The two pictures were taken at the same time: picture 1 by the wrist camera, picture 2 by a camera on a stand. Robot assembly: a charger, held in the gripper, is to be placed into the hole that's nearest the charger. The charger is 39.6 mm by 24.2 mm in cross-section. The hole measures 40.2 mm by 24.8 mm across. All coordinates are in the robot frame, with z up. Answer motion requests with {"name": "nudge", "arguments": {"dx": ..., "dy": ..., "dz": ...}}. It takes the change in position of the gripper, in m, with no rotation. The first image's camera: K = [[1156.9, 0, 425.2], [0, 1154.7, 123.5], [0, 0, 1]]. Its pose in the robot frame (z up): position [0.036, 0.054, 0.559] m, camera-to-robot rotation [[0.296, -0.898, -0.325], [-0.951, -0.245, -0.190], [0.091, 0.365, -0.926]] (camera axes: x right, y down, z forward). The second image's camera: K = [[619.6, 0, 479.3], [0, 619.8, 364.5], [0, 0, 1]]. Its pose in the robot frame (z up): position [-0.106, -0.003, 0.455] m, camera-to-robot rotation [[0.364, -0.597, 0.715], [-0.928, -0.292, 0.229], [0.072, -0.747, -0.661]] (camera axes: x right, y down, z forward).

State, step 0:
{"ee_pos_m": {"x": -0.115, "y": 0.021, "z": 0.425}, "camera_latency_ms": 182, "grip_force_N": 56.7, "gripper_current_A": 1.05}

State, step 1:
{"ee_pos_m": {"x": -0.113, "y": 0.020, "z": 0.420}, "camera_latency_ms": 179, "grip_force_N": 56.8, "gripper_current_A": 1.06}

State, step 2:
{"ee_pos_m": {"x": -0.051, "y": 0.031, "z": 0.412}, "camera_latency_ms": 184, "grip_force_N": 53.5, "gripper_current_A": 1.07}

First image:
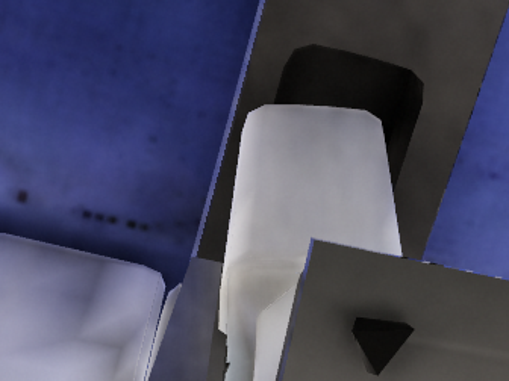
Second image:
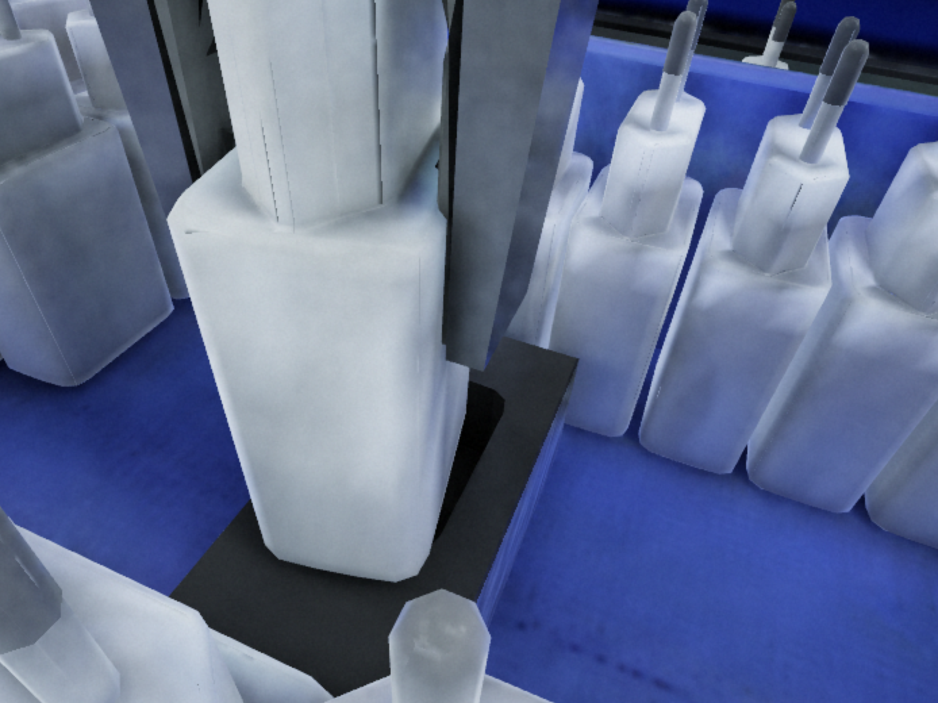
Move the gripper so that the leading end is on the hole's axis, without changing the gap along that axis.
{"name": "nudge", "arguments": {"dx": 0.009, "dy": -0.002, "dz": 0.000}}

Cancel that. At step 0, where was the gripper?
{"x": -0.115, "y": 0.021, "z": 0.425}
